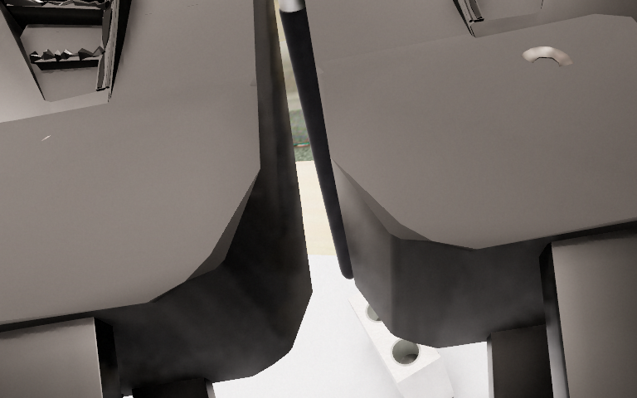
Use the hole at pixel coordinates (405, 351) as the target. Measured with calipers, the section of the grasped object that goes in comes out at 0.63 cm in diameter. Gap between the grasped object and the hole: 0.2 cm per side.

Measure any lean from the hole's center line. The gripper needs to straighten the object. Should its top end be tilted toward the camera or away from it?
away
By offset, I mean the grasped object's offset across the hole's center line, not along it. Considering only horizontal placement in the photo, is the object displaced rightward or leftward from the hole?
It's displaced leftward.
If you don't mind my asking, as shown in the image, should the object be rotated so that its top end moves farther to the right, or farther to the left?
Its top end should move 9° farther to the left.
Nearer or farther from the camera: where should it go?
nearer
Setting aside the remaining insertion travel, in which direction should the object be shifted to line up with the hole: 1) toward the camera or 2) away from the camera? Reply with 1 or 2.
1
